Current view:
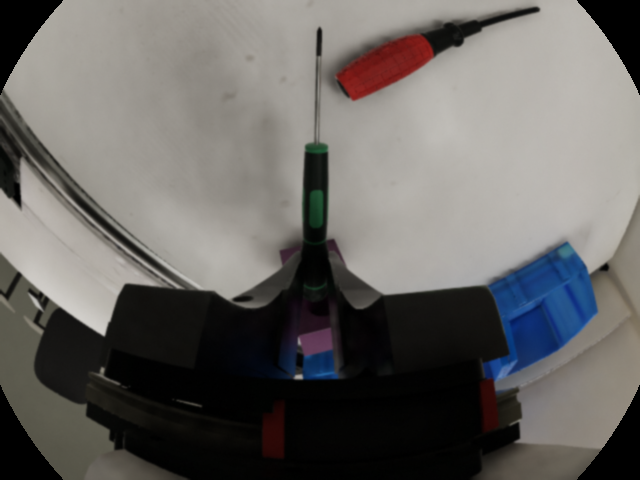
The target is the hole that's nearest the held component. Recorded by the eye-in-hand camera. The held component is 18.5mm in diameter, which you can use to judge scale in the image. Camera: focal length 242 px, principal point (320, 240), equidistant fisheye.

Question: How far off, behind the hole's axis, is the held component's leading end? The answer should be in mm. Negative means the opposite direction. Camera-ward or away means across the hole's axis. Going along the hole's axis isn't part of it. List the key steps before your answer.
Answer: Leading end at (313, 291), hole at (322, 301)
Gap along the axis ≈ 9.6 mm
Pushed straight in, it lands at (314, 299)
Its miss has a component of 2.6 px away from the viewer
Scale that way ≈ 1.2 px/mm
Offset = 2.6 / 1.2 = 2.2 mm
So: +2.2
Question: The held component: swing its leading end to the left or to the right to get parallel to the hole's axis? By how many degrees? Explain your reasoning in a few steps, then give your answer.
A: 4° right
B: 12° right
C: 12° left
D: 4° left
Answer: Leading end at (313, 291)
50 mm back along its center line: (314, 233)
If it were straight, that would be at (308, 238)
The difference has a component of 6.3 px to the right
At about 1.91 px/mm, that's 6.3 / 1.91 = 3.3 mm
Its tail end leans asin(3.3 / 50) = 4° that way, so its leading end points to the left
So: A
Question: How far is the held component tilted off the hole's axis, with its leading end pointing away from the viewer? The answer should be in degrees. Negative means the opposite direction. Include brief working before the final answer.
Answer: Leading end at (313, 291)
50 mm back along its center line: (314, 233)
If it were straight, that would be at (308, 238)
The difference has a component of 4.2 px away from the viewer
At about 1.31 px/mm, that's 4.2 / 1.31 = 3.2 mm
Its tail end leans asin(3.2 / 50) = 4° that way, so its leading end points toward the viewer
So: -4
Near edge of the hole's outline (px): (323, 316)
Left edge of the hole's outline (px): (305, 302)
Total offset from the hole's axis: 5.6 mm
